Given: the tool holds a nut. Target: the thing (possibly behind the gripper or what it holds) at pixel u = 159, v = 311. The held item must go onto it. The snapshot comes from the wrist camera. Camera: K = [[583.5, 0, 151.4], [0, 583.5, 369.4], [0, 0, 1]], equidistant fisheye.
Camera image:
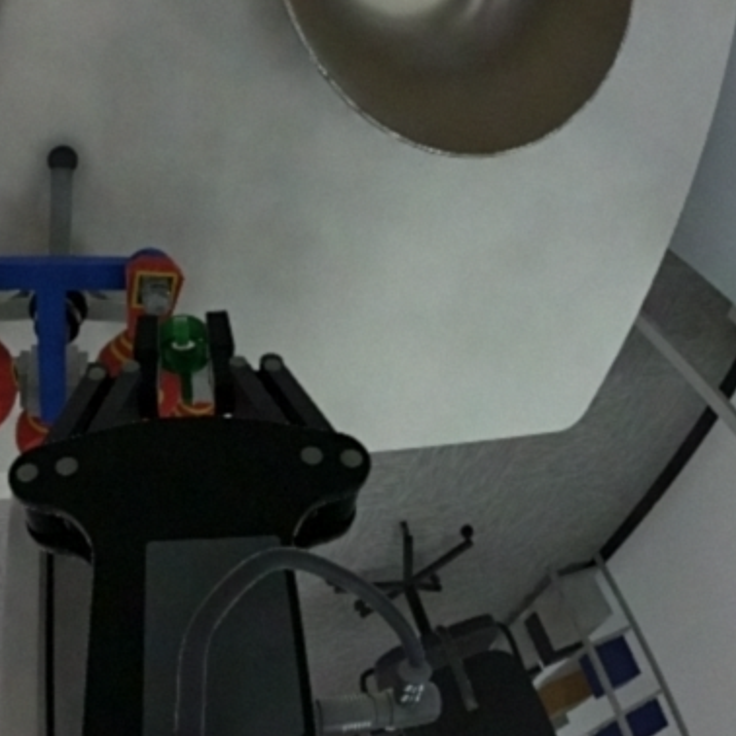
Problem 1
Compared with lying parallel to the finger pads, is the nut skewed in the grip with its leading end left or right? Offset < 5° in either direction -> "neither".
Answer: neither
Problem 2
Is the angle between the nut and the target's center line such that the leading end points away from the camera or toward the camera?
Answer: Toward
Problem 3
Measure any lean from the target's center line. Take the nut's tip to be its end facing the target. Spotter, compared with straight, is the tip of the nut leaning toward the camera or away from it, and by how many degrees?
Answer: Toward the camera, 5°
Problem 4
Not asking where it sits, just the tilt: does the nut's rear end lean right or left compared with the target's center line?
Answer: Left
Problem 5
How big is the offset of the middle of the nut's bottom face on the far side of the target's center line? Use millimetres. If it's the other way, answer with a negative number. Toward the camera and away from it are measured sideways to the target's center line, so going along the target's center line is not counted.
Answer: -1.6
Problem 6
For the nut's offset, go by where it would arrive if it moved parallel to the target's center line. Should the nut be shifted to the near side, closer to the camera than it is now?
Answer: No
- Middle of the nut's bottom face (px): (181, 333)
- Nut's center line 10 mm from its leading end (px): (183, 354)
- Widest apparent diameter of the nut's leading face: 53 px
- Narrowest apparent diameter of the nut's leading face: 40 px
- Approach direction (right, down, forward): [-0.09, -0.63, 0.77]
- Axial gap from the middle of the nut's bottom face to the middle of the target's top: 18.8 mm
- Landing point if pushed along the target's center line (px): (174, 304)
